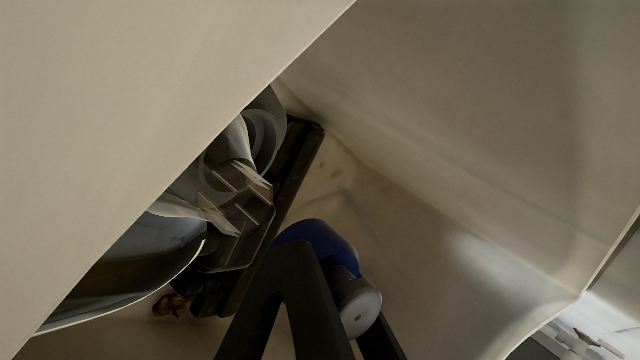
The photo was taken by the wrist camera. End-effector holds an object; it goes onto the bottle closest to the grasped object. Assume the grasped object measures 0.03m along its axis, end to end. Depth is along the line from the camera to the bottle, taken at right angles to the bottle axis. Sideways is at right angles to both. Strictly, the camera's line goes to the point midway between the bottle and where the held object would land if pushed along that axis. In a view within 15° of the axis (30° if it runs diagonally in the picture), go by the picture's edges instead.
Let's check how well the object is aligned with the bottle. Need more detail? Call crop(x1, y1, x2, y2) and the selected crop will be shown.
crop(150, 110, 400, 360)
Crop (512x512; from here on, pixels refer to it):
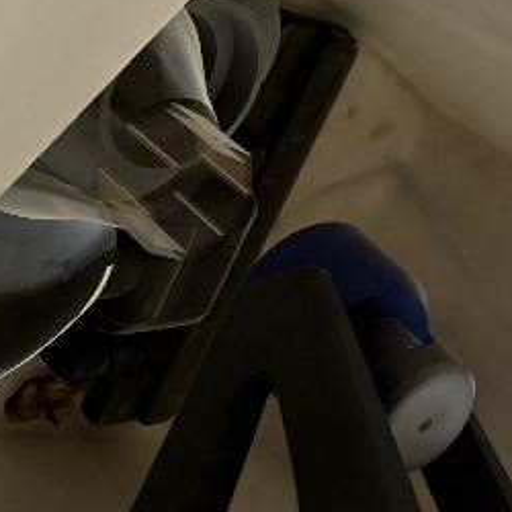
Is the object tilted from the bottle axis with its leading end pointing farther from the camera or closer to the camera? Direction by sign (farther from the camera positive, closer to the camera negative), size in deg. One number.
+14
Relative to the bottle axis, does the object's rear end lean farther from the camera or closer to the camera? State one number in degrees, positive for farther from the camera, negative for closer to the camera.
-14
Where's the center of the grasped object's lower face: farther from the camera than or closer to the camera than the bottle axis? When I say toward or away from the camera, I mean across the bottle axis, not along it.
farther
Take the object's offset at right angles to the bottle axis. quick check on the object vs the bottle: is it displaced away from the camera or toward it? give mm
away from the camera, 12.9 mm
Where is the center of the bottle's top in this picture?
[201, 203]
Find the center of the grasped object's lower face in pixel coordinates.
[307, 296]
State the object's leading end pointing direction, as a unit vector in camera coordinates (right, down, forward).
[-0.54, -0.44, 0.72]
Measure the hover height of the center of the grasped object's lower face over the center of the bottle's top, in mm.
17.4
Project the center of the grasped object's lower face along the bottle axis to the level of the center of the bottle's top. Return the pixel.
[236, 233]
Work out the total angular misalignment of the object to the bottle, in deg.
15
